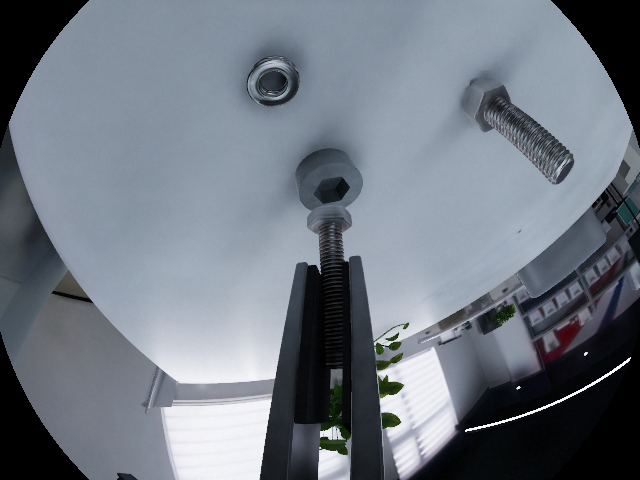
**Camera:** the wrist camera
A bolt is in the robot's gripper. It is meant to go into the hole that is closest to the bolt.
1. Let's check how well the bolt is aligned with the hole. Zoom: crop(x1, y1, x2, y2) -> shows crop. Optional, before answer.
crop(170, 60, 510, 400)
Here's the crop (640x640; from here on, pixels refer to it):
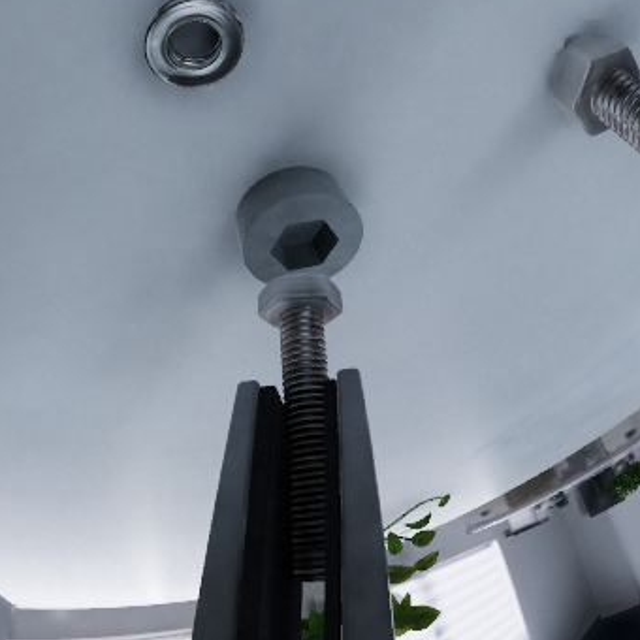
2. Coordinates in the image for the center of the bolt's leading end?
(299, 291)
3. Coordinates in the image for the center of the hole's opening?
(305, 246)
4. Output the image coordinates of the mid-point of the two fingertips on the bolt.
(312, 421)
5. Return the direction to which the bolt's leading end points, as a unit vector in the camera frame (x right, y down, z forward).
[-0.05, -0.92, 0.39]
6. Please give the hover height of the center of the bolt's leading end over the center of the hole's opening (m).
0.0224 m
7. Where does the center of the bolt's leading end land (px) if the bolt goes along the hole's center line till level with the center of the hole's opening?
(276, 228)
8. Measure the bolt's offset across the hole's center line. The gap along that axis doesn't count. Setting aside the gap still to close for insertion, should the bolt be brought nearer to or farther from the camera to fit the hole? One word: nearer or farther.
farther
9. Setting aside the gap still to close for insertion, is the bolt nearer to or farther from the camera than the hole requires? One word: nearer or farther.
nearer
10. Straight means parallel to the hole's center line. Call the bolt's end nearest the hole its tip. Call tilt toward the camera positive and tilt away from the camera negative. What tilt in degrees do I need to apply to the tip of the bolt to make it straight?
-9°
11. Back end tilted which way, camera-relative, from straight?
Away from the camera.
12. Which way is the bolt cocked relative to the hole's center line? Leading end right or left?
Right
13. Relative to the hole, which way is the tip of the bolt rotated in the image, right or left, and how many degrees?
Right, 13 degrees
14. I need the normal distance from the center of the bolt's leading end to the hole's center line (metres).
0.0109 m
